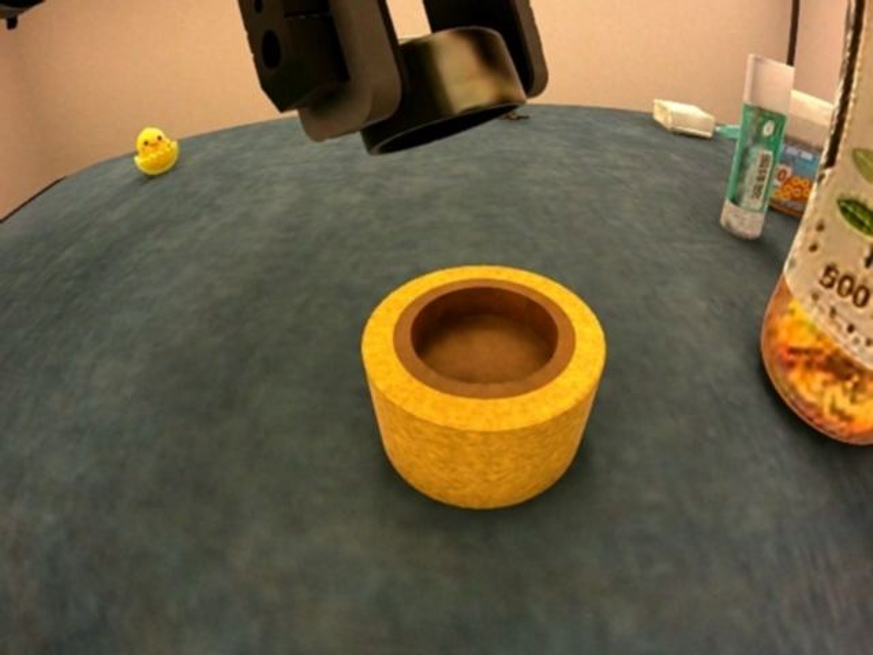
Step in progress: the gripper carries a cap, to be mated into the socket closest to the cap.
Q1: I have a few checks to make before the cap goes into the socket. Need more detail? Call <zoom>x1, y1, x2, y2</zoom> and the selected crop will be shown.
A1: <zoom>230, 20, 770, 560</zoom>
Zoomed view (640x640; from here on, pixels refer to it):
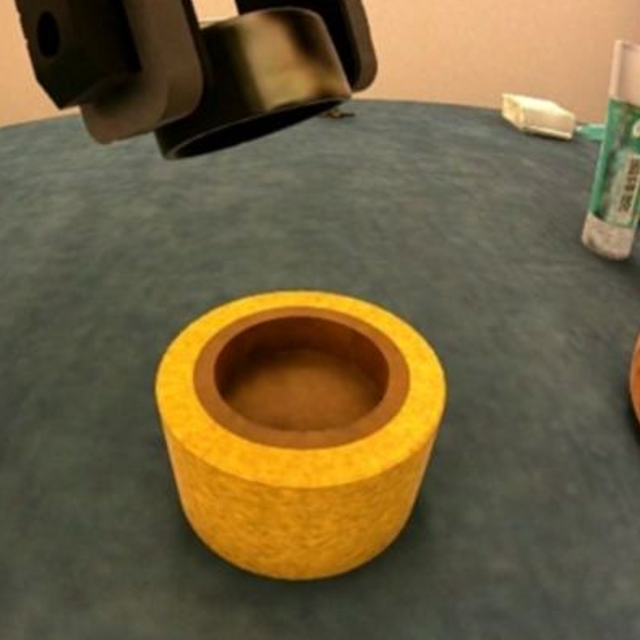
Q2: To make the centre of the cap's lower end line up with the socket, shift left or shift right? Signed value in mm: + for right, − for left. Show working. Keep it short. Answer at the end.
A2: Lower end at [259, 131], socket at [301, 366]
Gap along the axis ≈ 40.3 mm
Pushed straight in, it lands at [267, 344]
Its miss has a component of 34.2 px left
Scale that way ≈ 5.42 px/mm
Offset = 34.2 / 5.42 = 6.3 mm
Final answer: +6.3
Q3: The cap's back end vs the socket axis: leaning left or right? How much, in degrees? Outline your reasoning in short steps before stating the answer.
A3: Lower end at [259, 131]
10 mm back along its center line: [235, 73]
If it were straight, that would be at [256, 67]
The difference has a component of 22.2 px left
At about 6.82 px/mm, that's 22.2 / 6.82 = 3.3 mm
Its back end leans asin(3.3 / 10) = 19° that way, so its lower end points right
Final answer: Left, 19°
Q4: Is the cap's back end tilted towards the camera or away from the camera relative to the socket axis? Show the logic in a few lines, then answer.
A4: If it were straight, the cap would be seen about 76° from end-on
It's seen about 96° from end-on
Its back end leans 96 - 76 = 20° away from the camera, so its lower end points towards the camera
Final answer: Away
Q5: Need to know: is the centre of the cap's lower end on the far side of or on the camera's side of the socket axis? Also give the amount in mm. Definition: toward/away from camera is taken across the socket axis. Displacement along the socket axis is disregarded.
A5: Far side, 6.6 mm
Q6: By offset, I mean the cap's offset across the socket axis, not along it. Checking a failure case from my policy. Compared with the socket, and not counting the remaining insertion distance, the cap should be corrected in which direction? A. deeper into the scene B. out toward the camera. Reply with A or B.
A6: B
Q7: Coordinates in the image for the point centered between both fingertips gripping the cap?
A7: [236, 65]
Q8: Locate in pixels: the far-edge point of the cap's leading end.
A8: [271, 136]
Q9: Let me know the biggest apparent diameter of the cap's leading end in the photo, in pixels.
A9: 199 px
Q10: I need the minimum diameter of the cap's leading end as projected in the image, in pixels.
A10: 22 px
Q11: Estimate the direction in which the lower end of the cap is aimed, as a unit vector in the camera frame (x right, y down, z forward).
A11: [0.35, 0.89, 0.30]
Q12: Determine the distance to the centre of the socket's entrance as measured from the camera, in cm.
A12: 9.2 cm
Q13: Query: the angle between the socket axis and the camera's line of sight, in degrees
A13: 50°
